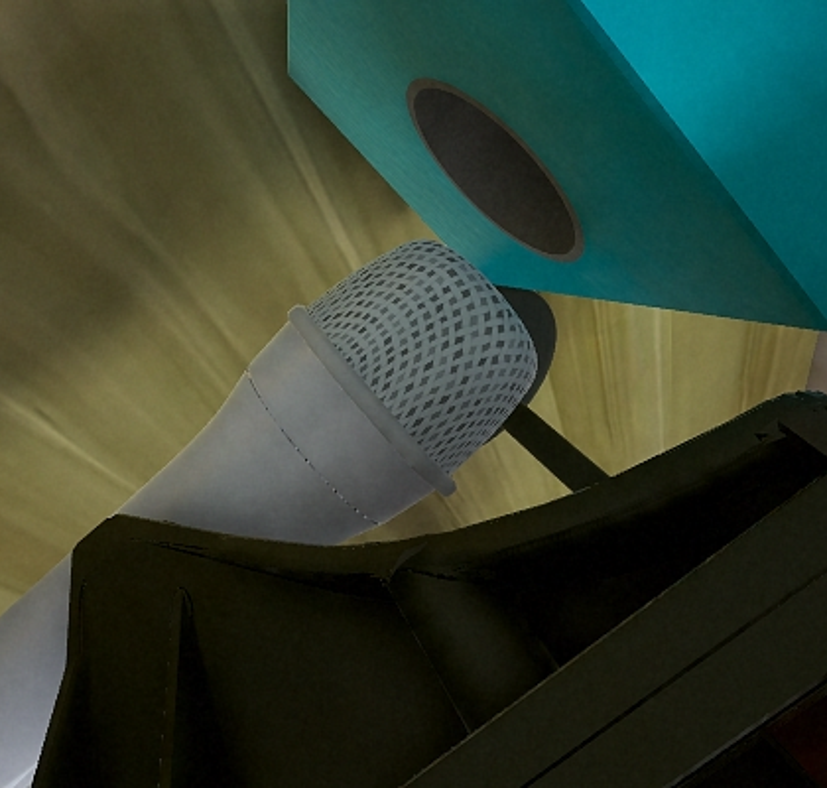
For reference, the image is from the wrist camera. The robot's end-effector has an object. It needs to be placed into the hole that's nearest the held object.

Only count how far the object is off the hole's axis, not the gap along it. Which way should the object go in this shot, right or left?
It should go left.
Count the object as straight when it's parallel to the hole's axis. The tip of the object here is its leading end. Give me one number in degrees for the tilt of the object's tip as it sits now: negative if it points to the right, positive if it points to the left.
-4°
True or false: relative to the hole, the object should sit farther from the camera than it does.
True
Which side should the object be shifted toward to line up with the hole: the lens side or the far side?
the far side
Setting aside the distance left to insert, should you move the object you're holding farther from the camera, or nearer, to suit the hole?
Farther
